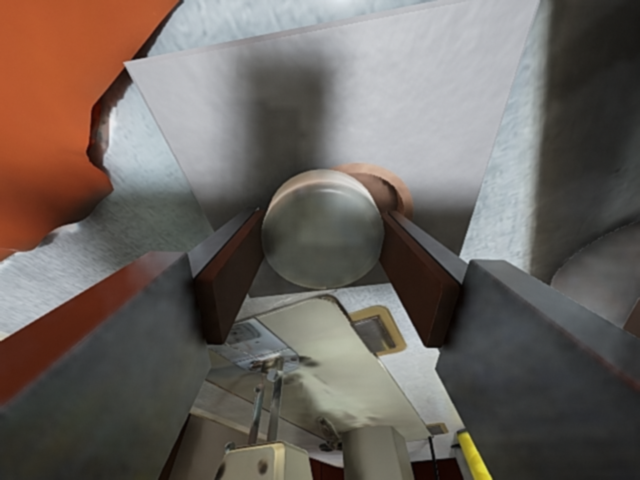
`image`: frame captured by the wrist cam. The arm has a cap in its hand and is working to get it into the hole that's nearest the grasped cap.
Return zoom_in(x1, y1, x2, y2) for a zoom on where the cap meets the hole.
zoom_in(160, 0, 480, 320)
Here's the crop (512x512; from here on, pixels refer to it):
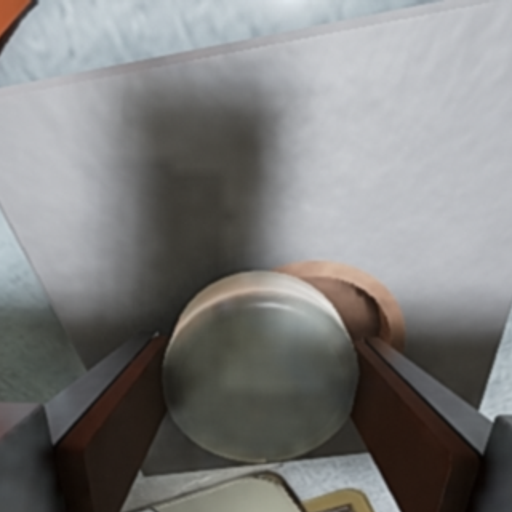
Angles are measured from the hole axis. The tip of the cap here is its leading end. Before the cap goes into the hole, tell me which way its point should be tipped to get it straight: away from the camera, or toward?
Toward
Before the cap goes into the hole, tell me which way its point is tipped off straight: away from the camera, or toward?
Away
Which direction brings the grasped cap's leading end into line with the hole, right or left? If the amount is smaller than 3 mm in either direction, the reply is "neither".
right
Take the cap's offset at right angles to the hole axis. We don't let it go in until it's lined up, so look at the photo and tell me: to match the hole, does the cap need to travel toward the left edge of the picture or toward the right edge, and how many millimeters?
Toward the right edge, 11.6 mm
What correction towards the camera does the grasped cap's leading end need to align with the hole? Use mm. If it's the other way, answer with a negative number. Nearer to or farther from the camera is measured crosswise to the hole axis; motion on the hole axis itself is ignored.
-5.2
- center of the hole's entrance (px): (306, 356)
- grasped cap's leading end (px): (259, 355)
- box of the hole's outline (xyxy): [223, 276, 390, 416]
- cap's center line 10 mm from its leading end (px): (260, 377)
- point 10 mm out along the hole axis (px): (311, 380)
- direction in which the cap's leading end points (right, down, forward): [-0.02, -0.55, 0.83]
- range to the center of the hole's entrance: 9.6 cm
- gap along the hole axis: 4.2 mm
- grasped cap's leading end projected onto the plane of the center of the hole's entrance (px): (258, 345)
